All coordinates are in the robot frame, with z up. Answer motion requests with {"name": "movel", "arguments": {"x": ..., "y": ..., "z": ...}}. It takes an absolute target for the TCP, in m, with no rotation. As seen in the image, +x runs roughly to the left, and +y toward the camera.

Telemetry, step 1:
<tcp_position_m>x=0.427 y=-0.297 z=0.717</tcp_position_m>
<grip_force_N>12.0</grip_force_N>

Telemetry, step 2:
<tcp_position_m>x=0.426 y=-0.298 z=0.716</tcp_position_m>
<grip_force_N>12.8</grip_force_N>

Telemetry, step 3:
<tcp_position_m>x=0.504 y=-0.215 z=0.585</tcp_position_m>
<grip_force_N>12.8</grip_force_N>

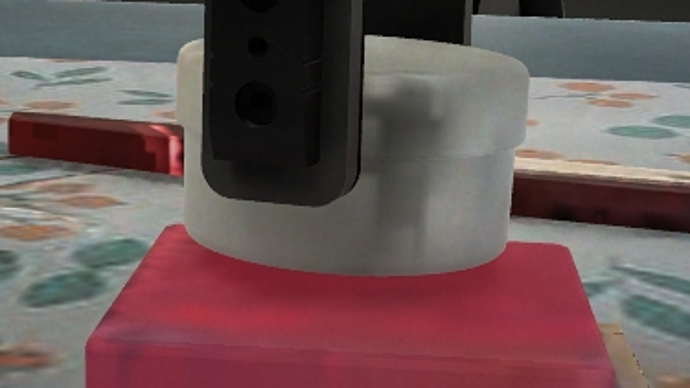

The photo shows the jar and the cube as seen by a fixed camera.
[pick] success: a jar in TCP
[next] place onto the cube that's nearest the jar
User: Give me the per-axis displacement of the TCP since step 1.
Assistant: x=0.077 y=0.082 z=-0.132
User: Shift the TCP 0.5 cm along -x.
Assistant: {"name": "movel", "arguments": {"x": 0.499, "y": -0.215, "z": 0.585}}
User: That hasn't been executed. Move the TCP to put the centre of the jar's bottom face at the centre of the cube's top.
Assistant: {"name": "movel", "arguments": {"x": 0.503, "y": -0.200, "z": 0.582}}
